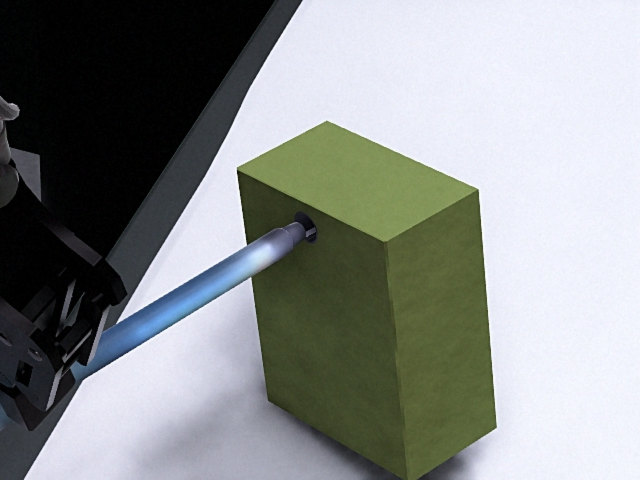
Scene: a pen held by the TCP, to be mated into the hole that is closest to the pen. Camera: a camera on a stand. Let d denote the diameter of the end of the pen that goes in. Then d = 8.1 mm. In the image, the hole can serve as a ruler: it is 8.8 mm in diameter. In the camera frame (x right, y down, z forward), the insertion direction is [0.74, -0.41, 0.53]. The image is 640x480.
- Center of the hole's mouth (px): (306,227)
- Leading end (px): (298,231)
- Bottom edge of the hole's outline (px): (313,241)
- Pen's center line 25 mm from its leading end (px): (238,267)
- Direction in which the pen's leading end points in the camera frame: [0.66, -0.41, 0.63]
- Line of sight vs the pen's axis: 51°
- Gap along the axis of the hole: 2.3 mm
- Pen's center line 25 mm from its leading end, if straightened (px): (231,268)
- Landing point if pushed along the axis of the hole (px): (304,227)

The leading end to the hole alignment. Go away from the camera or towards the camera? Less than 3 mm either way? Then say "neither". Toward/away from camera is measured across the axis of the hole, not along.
neither

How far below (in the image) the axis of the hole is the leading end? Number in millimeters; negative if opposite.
-0.2

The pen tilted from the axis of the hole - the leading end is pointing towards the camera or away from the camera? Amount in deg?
7° away
